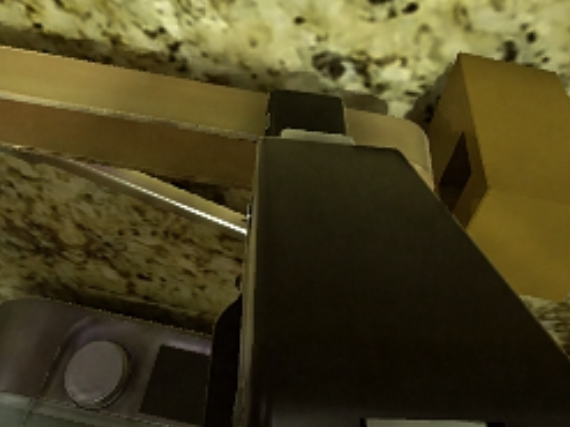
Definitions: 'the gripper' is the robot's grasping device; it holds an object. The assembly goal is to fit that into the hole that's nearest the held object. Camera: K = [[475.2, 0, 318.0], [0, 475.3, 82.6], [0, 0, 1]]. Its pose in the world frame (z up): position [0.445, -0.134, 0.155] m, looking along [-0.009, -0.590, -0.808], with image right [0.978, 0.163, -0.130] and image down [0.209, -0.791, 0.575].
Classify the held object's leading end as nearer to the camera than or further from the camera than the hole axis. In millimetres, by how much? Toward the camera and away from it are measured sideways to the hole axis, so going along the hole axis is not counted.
Can't tell exactly from this view: probably between 8.0 mm nearer and 3.0 mm further. A closer look or another angle would help.
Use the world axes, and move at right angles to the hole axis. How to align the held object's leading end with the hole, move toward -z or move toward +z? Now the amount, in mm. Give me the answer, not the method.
2.0 mm -z
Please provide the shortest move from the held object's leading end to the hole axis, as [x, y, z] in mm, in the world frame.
[0.0, -2.6, -2.0]
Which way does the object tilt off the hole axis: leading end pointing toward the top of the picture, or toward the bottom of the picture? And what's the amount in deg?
2.0° up
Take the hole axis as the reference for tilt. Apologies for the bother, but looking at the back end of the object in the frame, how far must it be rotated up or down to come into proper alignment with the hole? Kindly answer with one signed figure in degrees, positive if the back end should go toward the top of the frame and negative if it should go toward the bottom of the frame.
+2.0°
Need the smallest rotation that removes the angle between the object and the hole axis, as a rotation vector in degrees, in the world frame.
[0, -3, 0]
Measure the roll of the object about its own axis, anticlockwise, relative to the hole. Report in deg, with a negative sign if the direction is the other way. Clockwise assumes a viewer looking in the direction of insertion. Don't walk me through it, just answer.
-2.8
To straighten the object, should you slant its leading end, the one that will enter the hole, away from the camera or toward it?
toward
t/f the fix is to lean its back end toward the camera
false
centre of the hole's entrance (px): (453, 179)
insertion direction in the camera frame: [0.98, 0.21, -0.01]
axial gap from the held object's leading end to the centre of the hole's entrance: 8.7 mm
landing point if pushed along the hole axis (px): (456, 178)
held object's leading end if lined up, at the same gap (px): (426, 173)
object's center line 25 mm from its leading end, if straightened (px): (349, 155)
